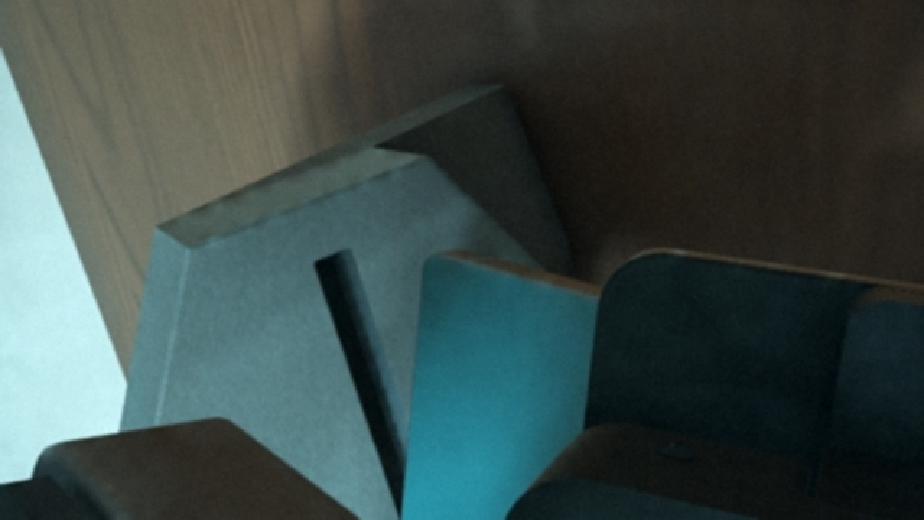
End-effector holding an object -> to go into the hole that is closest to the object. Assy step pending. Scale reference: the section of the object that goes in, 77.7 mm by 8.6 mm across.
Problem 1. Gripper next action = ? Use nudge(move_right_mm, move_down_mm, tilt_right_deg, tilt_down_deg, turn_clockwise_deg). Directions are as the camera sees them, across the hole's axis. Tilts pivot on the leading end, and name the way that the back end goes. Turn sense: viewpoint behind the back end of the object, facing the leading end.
nudge(0.7, 3.8, -18, -4, -21)
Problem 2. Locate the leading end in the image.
(421, 418)
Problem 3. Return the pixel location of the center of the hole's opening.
(380, 402)
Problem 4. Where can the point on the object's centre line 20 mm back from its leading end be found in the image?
(485, 447)
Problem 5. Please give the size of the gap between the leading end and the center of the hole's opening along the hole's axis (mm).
26.1
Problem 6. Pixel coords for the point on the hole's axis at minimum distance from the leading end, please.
(424, 434)
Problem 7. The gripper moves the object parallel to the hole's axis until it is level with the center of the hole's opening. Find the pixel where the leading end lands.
(377, 387)
